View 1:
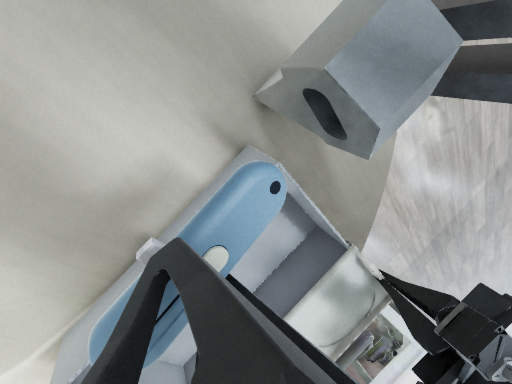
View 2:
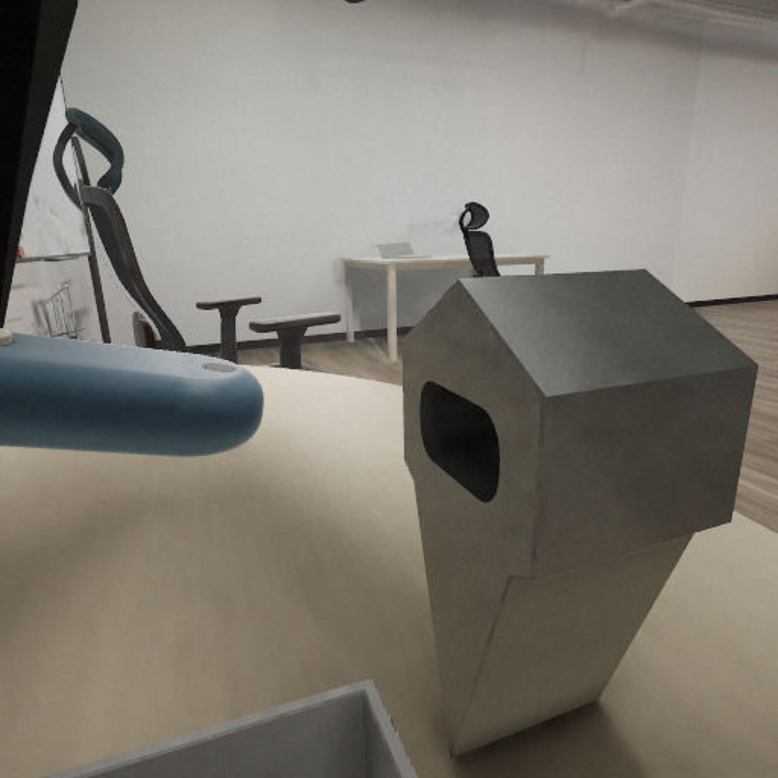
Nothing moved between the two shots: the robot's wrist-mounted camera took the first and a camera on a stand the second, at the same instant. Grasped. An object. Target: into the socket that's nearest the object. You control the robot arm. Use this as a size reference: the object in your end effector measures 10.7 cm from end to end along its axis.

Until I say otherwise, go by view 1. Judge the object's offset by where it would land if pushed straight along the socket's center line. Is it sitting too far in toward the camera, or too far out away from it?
Too far in toward the camera
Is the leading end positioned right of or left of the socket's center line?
Right
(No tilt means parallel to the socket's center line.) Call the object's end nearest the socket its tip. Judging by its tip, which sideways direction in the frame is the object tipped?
Left
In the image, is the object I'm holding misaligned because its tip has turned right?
No
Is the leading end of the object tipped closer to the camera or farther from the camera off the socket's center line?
Farther
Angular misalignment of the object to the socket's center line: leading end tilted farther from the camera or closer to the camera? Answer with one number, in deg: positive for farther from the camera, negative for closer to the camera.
13
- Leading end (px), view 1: [277, 169]
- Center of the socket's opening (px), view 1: [325, 115]
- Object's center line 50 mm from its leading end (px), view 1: [206, 252]
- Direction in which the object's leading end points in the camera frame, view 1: [0.64, -0.74, 0.22]
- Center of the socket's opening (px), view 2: [454, 436]
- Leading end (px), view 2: [263, 408]
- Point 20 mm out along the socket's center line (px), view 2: [367, 451]
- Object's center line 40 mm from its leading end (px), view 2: [31, 386]
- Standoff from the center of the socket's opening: 39.5 mm
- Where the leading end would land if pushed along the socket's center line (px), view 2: [441, 385]
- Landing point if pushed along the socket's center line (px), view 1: [334, 109]
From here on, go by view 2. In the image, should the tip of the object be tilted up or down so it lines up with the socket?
up
